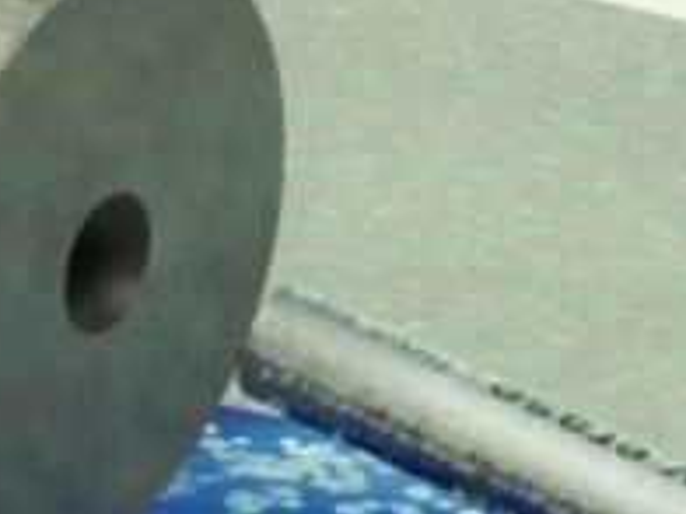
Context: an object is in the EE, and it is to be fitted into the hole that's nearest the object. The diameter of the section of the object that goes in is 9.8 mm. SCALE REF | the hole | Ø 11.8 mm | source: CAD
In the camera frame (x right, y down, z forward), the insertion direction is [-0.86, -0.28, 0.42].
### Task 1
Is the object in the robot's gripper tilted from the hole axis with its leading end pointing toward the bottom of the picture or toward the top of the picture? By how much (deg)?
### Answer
Up, 7°

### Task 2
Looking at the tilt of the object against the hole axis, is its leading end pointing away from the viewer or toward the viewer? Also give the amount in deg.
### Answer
Toward, 4°

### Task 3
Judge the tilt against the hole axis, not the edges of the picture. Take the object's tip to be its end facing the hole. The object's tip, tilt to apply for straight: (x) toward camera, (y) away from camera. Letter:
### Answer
y

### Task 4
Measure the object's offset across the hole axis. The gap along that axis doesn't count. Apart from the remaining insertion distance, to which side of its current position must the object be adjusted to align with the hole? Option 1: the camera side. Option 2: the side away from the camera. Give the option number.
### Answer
1

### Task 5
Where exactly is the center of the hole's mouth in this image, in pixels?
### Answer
(107, 263)

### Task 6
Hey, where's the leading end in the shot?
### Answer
(267, 337)

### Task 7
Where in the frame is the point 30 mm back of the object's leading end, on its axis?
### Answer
(589, 490)

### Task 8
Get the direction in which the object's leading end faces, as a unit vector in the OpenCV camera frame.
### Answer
[-0.85, -0.40, 0.35]

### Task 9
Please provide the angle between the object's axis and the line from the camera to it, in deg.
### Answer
65°

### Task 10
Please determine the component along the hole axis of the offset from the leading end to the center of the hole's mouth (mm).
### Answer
13.5 mm

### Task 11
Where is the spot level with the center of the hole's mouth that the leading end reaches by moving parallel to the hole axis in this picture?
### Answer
(126, 292)
